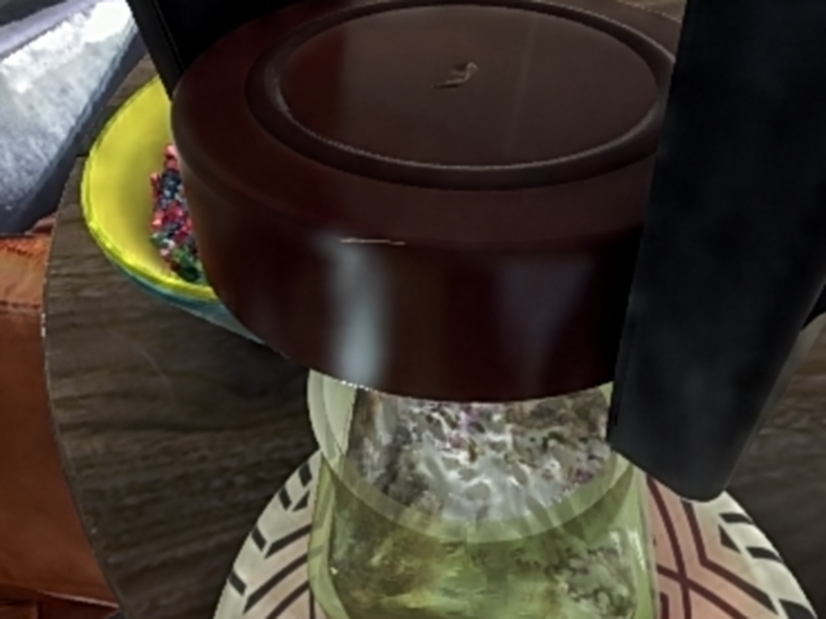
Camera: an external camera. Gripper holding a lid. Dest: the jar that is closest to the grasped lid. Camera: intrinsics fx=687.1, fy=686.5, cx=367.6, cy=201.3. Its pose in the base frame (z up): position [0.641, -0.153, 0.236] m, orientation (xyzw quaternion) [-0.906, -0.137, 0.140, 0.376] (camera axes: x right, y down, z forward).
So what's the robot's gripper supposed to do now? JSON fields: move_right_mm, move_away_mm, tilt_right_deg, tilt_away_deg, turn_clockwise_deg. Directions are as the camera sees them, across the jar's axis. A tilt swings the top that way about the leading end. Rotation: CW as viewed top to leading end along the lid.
{"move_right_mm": -0.1, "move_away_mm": 0.2, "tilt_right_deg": -7, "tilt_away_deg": -8, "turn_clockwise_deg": 0}
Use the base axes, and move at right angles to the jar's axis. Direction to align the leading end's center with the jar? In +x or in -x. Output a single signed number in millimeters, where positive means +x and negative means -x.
-0.1
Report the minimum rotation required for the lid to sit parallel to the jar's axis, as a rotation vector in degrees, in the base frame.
[10, -4, 0]
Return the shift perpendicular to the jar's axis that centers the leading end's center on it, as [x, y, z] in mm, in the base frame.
[-0.1, 0.2, 0.0]
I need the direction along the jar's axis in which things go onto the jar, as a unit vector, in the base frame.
[0.00, 0.00, -1.00]
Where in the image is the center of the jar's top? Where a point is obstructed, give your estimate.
[470, 369]
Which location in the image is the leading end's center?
[455, 198]
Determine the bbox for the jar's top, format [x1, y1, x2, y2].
[308, 246, 646, 542]
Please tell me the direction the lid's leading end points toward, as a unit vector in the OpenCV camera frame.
[0.02, 0.81, 0.58]
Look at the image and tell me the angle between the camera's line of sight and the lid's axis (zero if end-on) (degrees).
55
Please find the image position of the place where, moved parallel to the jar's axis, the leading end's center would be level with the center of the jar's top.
[471, 370]
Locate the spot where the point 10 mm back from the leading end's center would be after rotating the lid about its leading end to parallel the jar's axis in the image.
[447, 106]
